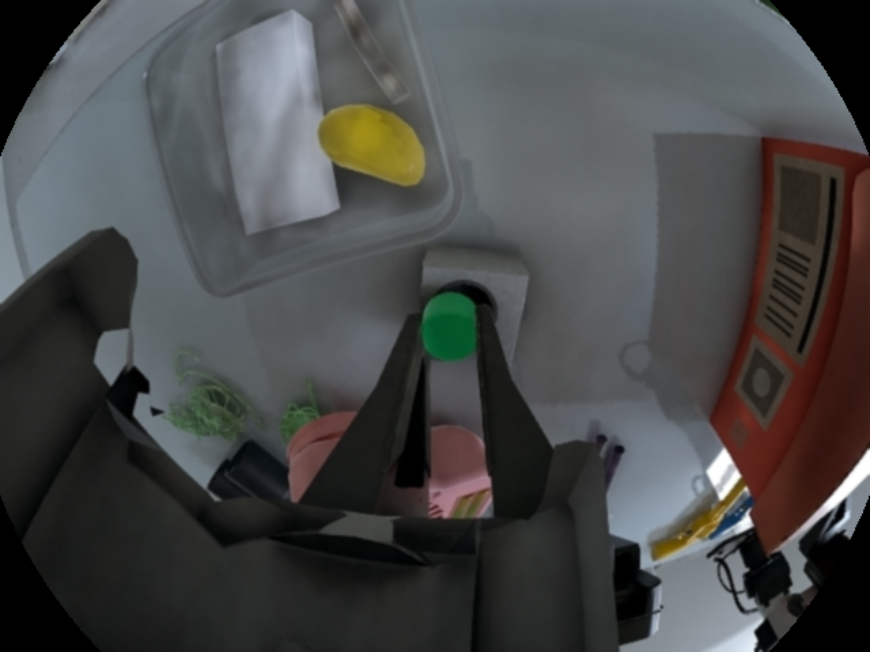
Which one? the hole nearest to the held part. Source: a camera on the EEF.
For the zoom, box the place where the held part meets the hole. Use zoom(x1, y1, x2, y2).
zoom(370, 240, 530, 400)
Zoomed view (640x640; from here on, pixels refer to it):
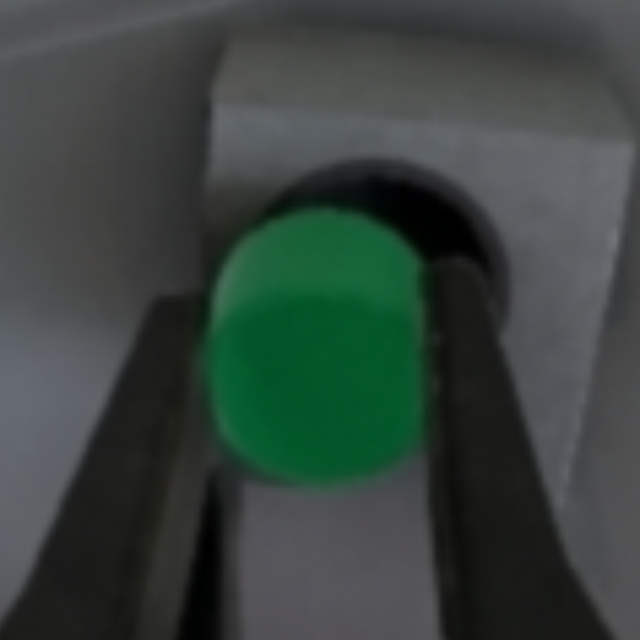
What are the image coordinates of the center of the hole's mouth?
(374, 294)
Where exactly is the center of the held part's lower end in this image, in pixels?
(325, 310)
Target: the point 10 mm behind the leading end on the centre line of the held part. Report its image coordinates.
(320, 376)
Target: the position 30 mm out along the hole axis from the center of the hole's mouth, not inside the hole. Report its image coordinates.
(371, 478)
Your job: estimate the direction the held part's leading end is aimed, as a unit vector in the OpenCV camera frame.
[0.09, -0.59, 0.81]
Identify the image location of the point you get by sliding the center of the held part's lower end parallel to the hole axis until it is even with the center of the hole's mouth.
(327, 292)
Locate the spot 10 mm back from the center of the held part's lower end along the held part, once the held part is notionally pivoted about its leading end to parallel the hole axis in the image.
(320, 365)
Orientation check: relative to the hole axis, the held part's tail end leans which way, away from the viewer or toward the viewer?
Away
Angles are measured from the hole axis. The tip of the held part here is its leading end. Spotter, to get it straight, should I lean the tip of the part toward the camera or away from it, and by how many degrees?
Away from the camera, 7°
